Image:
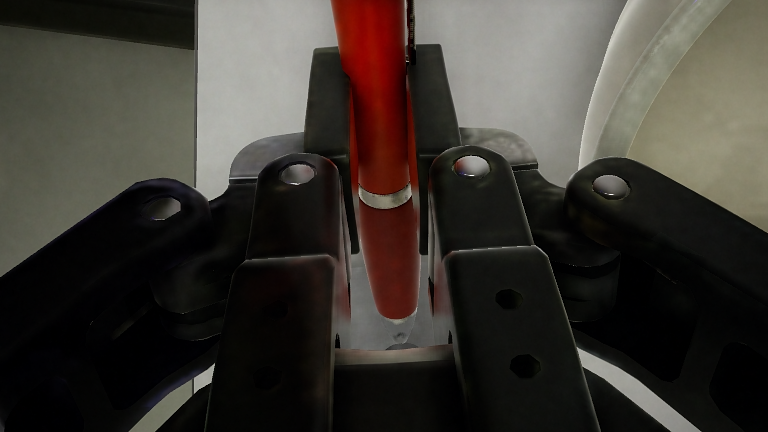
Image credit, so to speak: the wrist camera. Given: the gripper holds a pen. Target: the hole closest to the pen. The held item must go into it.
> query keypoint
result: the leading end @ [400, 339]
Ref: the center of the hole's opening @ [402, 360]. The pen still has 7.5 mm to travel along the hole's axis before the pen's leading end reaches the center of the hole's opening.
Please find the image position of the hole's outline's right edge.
[425, 357]

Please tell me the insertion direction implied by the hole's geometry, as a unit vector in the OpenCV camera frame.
[0.10, 0.77, 0.63]

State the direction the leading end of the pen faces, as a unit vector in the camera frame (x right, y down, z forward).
[0.07, 0.72, 0.69]

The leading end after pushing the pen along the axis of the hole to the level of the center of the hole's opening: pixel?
[402, 359]

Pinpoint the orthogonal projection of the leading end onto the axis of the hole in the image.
[400, 341]

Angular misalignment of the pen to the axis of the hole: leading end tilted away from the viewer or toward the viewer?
away

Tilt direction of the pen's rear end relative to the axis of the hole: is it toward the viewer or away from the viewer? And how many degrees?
toward, 5°

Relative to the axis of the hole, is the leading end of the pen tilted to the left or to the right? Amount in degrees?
left, 1°

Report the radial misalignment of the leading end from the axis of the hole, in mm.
0.4 mm
